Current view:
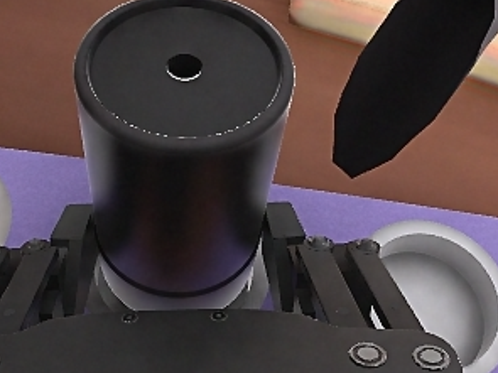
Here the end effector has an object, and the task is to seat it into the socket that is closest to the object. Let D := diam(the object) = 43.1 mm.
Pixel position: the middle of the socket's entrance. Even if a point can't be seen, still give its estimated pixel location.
[173, 263]

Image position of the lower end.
[176, 251]

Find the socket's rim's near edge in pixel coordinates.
[170, 337]

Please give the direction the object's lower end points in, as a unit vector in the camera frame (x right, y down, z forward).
[0.02, 0.52, 0.85]

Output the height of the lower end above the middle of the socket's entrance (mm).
7

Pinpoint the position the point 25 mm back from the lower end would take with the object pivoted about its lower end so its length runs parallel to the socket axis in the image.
[178, 198]

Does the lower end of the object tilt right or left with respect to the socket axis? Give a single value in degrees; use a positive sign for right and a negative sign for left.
0

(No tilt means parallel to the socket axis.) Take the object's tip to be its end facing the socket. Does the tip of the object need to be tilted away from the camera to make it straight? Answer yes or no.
no

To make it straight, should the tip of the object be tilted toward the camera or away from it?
The tip should be tilted 4° toward the camera.

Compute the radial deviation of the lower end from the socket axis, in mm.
1
